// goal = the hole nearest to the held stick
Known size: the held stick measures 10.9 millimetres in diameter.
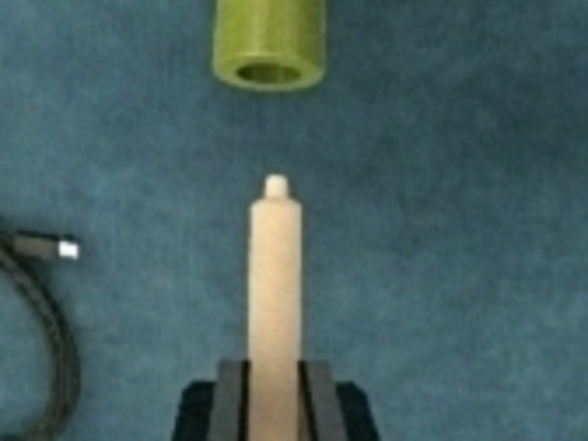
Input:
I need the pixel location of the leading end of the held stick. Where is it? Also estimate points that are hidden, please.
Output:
(277, 176)
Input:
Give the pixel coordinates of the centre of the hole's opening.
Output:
(268, 74)
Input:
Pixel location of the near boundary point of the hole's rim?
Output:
(268, 63)
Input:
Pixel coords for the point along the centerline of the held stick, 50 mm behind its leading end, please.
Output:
(273, 402)
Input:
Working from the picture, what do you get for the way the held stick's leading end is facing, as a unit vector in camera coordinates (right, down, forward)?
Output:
[0.01, -0.95, 0.32]
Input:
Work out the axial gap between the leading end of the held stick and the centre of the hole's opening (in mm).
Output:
25.6 mm
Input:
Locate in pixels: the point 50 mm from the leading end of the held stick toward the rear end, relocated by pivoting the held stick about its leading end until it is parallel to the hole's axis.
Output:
(269, 402)
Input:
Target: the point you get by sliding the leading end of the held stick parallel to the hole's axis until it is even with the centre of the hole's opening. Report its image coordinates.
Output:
(281, 67)
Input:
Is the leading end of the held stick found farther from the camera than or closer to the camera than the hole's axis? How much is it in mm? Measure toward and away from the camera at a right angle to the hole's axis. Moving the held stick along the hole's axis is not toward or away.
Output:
Hard to tell from this view: probably between 8.0 mm closer and 3.0 mm farther. A closer look or another angle would help.
